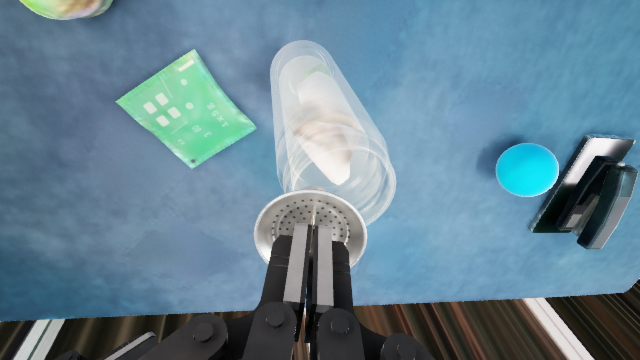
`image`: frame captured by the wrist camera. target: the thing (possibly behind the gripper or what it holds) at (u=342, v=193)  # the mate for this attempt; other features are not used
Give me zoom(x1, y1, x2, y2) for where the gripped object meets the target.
zoom(140, 60, 400, 320)
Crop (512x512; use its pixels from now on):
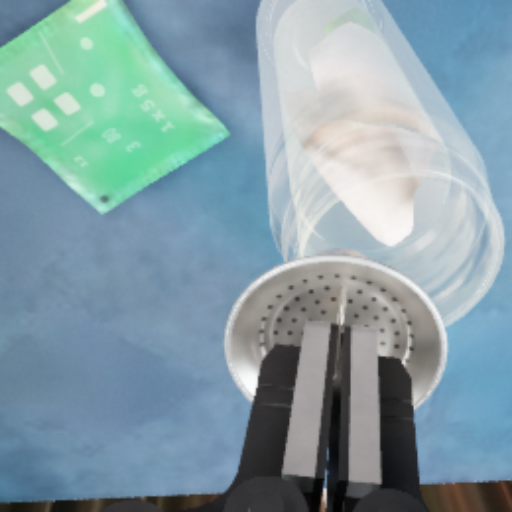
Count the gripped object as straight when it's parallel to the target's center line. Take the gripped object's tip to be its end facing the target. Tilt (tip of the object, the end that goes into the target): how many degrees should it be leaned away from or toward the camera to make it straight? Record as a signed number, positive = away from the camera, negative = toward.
-8.1°
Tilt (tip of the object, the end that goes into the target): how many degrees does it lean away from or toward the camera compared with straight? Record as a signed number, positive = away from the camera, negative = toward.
8.1°
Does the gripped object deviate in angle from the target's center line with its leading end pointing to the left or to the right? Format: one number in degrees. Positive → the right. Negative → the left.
7.4
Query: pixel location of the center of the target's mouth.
(398, 263)
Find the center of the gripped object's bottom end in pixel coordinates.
(340, 283)
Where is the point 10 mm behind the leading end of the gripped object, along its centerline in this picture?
(338, 306)
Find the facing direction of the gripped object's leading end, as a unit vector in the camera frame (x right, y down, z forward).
[0.02, -0.47, 0.88]
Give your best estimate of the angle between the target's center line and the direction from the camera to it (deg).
38.2 degrees
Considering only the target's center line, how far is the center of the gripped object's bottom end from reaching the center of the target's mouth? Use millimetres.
5 mm
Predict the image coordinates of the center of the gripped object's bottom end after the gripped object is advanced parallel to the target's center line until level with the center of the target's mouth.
(337, 271)
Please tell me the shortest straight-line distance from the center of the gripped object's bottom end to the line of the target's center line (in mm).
15 mm
